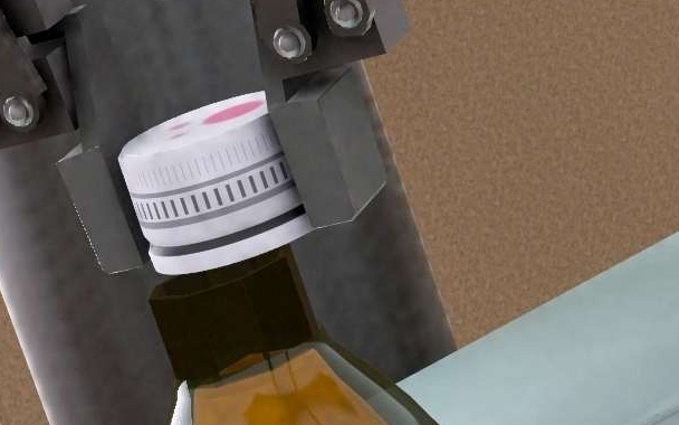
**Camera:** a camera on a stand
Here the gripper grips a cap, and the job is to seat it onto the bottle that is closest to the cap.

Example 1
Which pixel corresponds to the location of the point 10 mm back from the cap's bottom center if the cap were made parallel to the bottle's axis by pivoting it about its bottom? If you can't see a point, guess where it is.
(224, 174)
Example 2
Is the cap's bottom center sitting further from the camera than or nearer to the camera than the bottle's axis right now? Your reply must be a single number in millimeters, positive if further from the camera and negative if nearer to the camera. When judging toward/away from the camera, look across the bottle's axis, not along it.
-6.6
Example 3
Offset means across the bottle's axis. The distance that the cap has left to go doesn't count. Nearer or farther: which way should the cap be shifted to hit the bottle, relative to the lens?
Farther
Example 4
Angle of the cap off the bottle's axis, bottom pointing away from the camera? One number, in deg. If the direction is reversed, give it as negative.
2
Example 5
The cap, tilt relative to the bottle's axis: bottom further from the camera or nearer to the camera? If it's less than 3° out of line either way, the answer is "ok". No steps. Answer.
ok
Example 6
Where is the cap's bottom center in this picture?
(246, 236)
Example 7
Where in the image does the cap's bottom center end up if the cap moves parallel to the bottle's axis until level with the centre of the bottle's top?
(257, 267)
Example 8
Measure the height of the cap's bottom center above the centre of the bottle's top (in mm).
5.0
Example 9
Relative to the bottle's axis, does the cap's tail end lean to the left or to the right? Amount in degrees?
0°
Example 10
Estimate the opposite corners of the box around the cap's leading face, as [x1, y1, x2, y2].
[154, 199, 337, 274]
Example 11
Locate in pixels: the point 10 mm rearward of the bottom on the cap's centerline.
(224, 174)
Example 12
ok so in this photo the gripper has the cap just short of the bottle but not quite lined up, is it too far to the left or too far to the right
too far to the right
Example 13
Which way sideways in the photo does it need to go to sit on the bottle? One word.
left
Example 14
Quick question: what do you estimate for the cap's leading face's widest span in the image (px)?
194
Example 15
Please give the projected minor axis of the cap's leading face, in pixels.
42
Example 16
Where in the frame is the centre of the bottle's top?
(219, 271)
